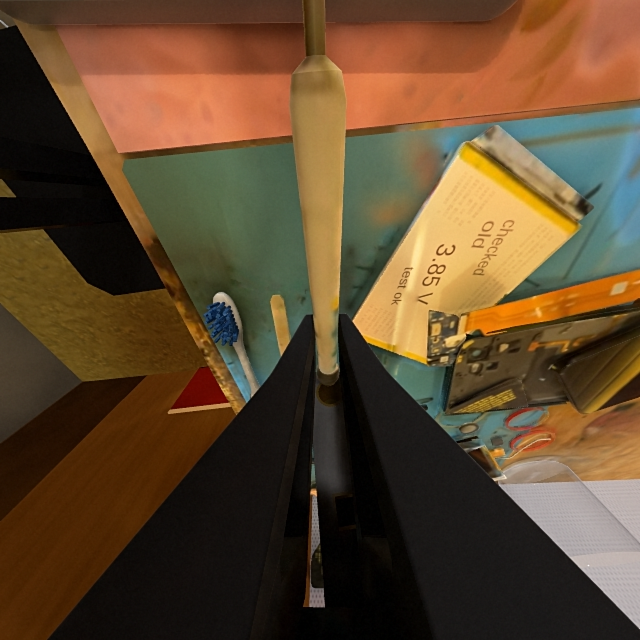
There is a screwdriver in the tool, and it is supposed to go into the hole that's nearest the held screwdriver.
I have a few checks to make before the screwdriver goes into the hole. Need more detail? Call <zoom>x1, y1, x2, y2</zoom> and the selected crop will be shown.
<zoom>290, 310, 410, 430</zoom>
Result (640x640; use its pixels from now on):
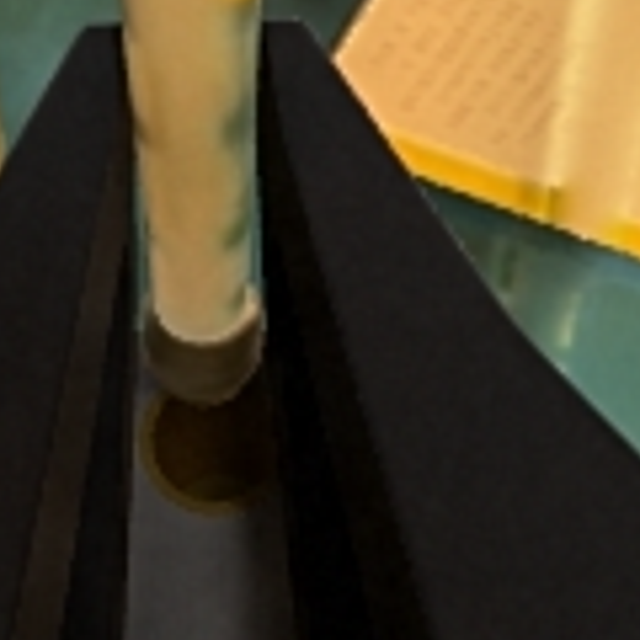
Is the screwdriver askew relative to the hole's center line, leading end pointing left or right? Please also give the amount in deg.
left, 1 degree
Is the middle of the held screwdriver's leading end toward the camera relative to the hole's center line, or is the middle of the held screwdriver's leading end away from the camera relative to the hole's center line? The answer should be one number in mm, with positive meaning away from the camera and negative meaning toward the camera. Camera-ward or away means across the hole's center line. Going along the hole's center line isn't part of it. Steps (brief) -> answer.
Leading end at [202, 361], hole at [214, 438]
Gap along the axis ≈ 3.7 mm
Pushed straight in, it lands at [204, 379]
Its miss has a component of 58.8 px away from the camera
Scale that way ≈ 9.56 px/mm
Offset = 58.8 / 9.56 = 6.2 mm
Answer: 6.2
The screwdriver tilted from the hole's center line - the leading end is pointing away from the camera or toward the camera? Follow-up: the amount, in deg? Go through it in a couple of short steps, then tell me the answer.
Leading end at [202, 361]
30 mm back along its center line: [196, 200]
If it were straight, that would be at [188, 173]
The difference has a component of 26.7 px toward the camera
At about 10.28 px/mm, that's 26.7 / 10.28 = 2.6 mm
Its rear end leans asin(2.6 / 30) = 5° that way, so its leading end points away from the camera
Answer: away, 5 degrees
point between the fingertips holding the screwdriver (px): [193, 77]
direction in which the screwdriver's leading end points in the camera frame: [0.05, 0.64, 0.76]
